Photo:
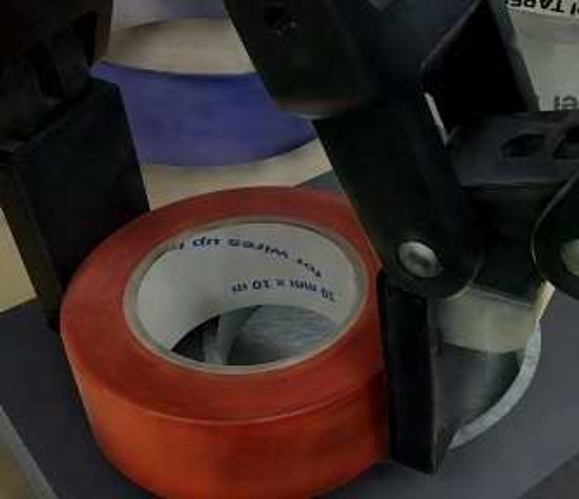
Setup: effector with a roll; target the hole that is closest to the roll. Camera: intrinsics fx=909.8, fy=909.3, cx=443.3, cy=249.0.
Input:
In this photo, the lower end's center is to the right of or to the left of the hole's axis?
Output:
left
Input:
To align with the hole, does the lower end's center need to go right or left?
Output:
right
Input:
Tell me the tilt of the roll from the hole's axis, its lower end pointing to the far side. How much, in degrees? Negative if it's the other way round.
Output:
-3
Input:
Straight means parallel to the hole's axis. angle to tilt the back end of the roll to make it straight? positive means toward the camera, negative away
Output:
+3°
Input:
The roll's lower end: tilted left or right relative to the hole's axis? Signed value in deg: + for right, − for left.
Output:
+1
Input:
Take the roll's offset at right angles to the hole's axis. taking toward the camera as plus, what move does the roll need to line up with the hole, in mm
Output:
-12.1 mm
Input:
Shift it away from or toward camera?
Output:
Away
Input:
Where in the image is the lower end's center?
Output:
(261, 372)
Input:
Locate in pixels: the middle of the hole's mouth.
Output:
(374, 323)
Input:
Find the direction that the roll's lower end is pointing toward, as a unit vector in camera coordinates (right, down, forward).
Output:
[-0.03, 0.78, 0.63]
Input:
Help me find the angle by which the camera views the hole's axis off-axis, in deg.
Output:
44
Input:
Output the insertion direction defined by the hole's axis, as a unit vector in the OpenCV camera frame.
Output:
[-0.06, 0.75, 0.66]
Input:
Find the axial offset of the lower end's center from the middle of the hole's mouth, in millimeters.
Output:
2.6
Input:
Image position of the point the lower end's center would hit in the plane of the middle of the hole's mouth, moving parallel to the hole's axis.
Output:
(262, 382)
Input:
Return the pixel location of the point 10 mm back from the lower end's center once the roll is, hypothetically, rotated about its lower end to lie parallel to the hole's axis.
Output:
(256, 330)
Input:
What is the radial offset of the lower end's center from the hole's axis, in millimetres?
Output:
22.9
